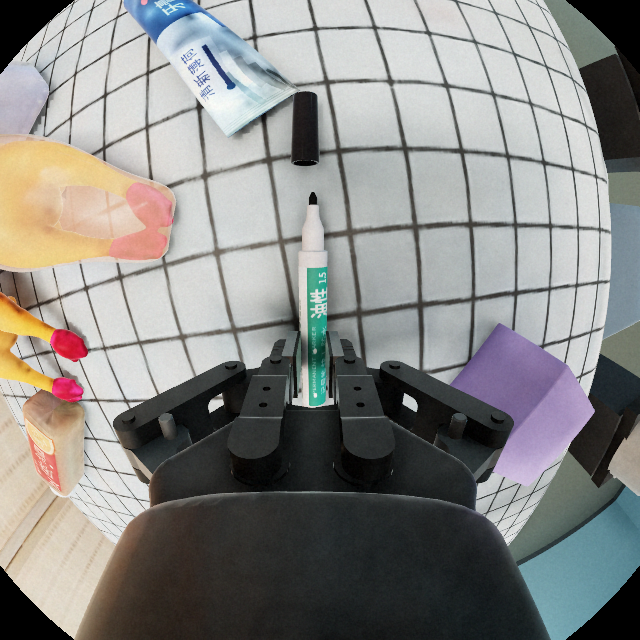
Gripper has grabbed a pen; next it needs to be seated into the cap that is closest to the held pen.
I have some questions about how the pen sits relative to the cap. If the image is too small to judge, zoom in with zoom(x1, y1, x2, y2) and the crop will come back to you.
zoom(250, 140, 370, 260)
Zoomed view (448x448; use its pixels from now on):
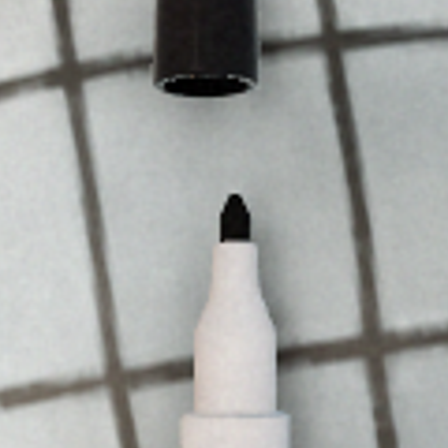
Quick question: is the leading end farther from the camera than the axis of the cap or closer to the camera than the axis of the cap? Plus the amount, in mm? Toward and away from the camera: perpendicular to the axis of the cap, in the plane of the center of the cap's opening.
Hard to tell from this view: somewhere between 4.0 mm closer and 6.0 mm farther. I'd look again from closer, or from another side.
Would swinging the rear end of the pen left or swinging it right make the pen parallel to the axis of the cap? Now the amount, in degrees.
0 degrees
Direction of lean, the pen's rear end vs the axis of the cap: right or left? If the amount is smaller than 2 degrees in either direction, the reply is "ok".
ok
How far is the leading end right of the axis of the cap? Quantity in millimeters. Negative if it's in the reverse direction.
4.0
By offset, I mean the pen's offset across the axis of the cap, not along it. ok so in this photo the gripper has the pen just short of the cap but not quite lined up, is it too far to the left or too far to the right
too far to the right
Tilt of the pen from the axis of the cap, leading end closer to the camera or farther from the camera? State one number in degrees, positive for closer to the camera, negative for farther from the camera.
-1
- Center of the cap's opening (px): [206, 86]
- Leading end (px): [235, 194]
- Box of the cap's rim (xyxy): [163, 76, 248, 96]
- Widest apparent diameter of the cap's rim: 85 px
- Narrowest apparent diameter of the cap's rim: 20 px
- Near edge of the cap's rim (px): [205, 76]
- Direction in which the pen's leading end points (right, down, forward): [0.00, -0.96, -0.29]
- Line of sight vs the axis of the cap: 76 degrees
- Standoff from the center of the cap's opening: 16.1 mm
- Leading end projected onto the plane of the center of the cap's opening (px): [234, 86]
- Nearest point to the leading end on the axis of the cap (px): [206, 194]
